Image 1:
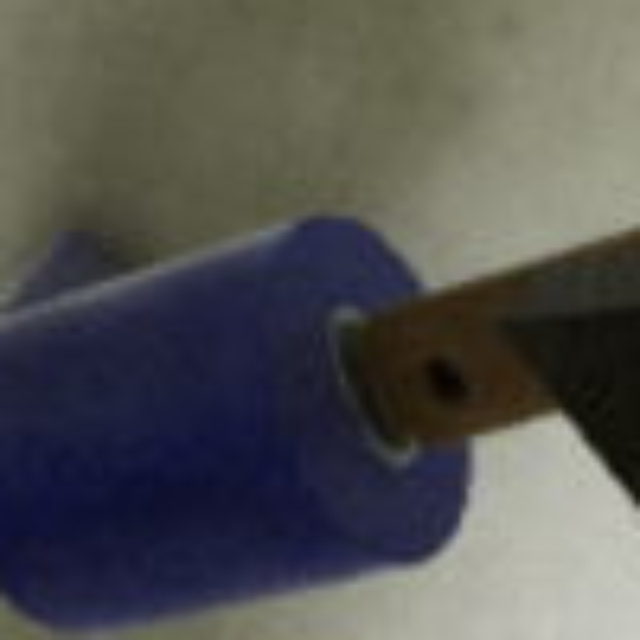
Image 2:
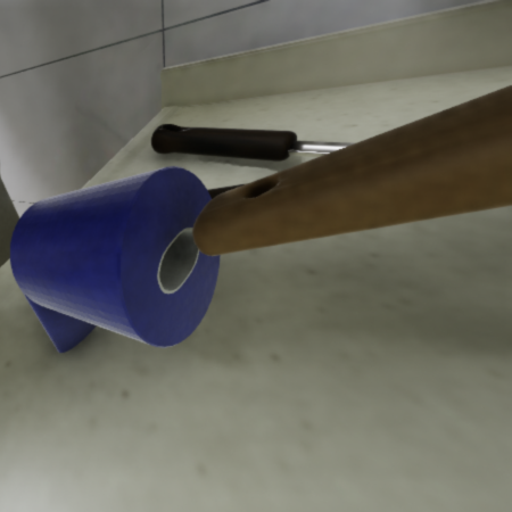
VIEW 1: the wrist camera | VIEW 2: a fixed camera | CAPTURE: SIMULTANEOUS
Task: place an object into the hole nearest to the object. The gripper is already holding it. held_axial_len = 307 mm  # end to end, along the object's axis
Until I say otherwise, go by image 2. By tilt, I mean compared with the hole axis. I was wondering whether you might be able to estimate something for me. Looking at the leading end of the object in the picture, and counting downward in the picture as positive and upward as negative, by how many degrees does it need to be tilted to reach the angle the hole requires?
-12°
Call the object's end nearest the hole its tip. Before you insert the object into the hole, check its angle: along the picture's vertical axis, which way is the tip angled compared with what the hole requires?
Down
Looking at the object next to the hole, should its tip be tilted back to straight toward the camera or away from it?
Its tip should be tilted back toward the camera.
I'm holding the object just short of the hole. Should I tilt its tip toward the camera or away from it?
Toward the camera.
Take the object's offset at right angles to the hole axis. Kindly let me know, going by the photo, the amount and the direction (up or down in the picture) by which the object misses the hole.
Up, 9 mm
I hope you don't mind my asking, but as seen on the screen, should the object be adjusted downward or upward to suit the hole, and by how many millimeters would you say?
Downward, 9 mm
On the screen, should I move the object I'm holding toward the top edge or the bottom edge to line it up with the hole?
bottom
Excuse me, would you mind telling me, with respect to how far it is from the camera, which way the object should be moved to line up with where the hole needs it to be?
Farther from the camera
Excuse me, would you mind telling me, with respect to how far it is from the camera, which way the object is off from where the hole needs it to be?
Too near the camera
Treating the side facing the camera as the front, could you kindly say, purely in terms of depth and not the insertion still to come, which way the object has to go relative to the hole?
Toward the back
